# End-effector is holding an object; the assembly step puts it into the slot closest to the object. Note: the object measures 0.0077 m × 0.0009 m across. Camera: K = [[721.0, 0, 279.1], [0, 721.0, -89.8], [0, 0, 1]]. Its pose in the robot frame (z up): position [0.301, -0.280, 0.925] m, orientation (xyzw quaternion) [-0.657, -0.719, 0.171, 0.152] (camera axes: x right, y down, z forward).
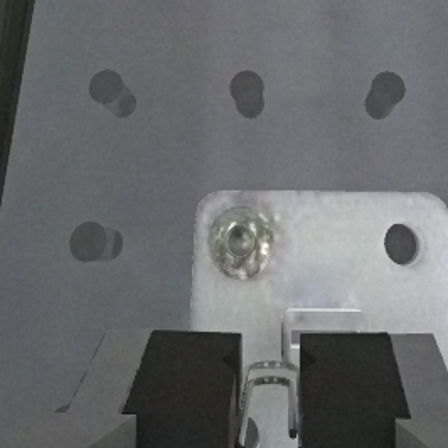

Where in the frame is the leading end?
[273, 364]
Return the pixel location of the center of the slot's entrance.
[325, 339]
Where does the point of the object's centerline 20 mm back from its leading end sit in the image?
[269, 409]
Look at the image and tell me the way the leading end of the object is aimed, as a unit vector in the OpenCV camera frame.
[0.01, 0.35, 0.94]
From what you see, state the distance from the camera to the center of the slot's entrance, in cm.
11.7 cm
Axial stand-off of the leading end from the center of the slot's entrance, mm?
Unclear when looking along the axis: about 0 to 11 mm. A side view would settle it.
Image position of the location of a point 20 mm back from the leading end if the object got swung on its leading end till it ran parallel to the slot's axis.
[270, 385]
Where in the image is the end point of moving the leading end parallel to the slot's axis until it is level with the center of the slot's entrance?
[273, 360]
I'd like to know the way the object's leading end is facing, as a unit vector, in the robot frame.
[-0.11, 0.00, -0.99]
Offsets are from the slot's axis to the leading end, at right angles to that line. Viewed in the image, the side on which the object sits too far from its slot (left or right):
Left
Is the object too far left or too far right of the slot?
left
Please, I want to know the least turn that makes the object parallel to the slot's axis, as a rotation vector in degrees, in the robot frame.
[0, -6, 0]
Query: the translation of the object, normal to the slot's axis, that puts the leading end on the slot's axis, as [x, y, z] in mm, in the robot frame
[-3.1, 7.0, 0.0]
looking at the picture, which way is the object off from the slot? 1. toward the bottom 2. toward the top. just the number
1
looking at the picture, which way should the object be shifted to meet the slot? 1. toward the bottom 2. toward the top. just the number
2
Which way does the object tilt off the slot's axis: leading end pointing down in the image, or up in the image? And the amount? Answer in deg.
6° up
